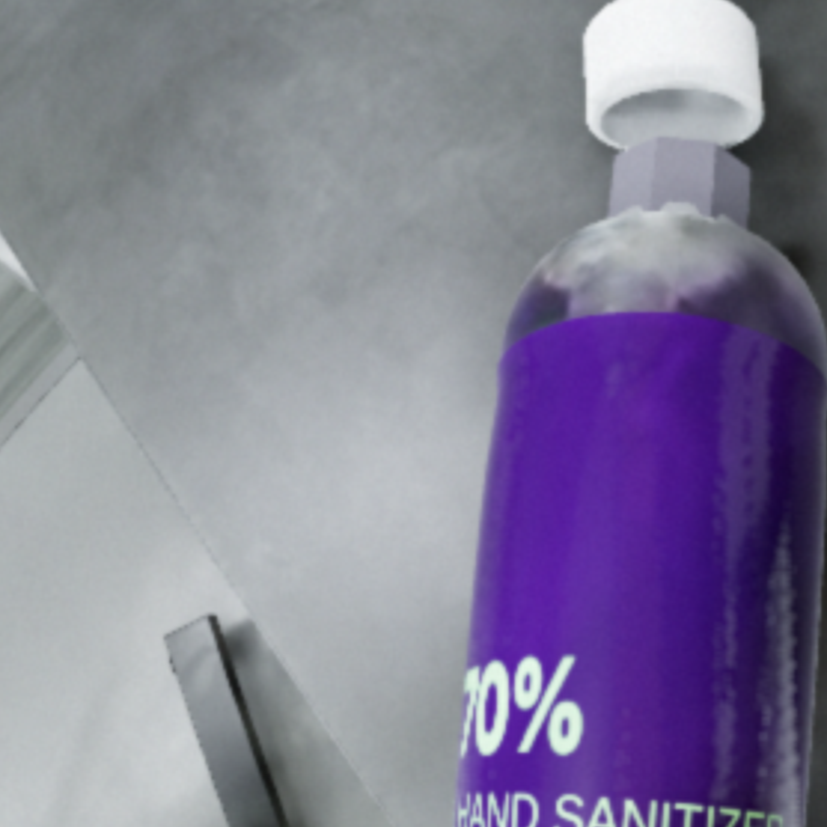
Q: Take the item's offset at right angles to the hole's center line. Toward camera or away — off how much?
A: 1.8 mm away from the camera.

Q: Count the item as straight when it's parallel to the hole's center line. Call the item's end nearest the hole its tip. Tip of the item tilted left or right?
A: Right

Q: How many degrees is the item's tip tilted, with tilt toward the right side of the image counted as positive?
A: 5.7°

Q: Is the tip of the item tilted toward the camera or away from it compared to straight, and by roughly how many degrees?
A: Away from the camera, 11.4°

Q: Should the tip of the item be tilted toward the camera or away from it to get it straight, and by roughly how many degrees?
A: Toward the camera, 11.4°
